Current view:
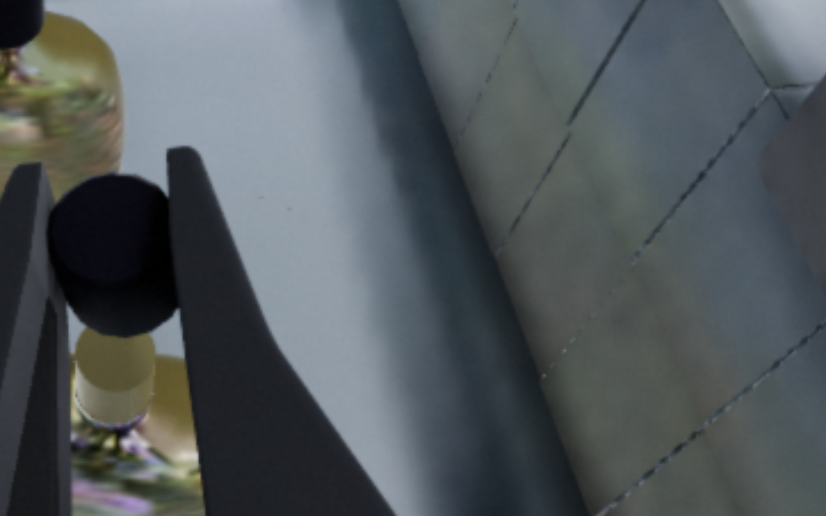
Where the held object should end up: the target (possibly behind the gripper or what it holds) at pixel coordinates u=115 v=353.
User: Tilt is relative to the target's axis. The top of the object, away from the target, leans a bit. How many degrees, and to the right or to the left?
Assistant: 8° to the left
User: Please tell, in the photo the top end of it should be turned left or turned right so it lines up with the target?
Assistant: right
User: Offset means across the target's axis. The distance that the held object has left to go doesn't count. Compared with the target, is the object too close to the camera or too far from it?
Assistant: Too close
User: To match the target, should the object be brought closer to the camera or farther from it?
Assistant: Farther
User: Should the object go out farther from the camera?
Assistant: Yes
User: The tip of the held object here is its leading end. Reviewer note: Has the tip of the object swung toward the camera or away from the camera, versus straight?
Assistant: The tip has swung 3° away from the camera.
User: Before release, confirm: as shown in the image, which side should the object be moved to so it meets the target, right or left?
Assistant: Left
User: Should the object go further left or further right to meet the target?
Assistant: left
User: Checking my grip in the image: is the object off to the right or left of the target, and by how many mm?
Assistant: Right, 1 mm
